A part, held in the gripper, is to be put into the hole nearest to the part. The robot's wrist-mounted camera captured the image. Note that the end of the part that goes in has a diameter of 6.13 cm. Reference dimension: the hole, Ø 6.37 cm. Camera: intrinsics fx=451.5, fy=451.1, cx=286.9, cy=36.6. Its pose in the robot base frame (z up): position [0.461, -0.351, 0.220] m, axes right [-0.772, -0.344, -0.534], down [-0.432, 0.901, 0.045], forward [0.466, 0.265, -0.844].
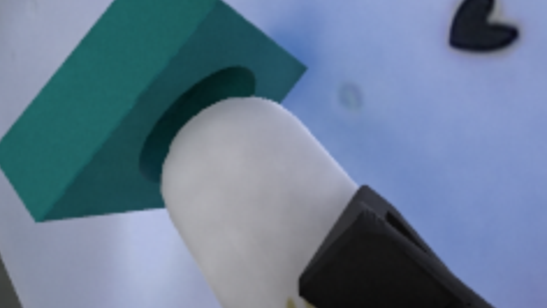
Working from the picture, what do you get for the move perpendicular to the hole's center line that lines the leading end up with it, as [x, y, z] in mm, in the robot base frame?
[0.8, 5.4, -6.0]
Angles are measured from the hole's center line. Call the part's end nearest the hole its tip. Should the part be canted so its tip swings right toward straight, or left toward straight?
Left
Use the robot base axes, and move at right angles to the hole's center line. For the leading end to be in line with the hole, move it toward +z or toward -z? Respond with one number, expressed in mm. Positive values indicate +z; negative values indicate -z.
-6
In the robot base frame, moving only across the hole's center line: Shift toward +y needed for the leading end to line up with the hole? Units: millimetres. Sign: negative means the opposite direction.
5
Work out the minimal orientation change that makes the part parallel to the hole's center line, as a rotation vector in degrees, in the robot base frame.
[-1, -5, 5]
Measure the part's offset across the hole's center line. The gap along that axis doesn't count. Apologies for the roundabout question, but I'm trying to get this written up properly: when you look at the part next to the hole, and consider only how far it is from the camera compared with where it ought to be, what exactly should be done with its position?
Move it farther from the camera
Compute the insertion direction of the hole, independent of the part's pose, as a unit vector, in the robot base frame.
[0.99, -0.15, 0.00]
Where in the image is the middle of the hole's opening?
[202, 124]
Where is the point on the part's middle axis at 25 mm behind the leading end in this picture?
[244, 177]
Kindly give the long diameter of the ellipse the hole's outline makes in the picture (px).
152 px
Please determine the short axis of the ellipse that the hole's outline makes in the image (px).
64 px
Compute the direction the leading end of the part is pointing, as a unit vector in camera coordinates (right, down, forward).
[-0.61, -0.64, 0.47]
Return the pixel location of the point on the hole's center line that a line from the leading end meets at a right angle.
[215, 137]
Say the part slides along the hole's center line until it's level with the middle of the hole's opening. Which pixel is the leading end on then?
[197, 118]
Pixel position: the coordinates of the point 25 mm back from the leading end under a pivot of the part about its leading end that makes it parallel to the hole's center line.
[251, 172]
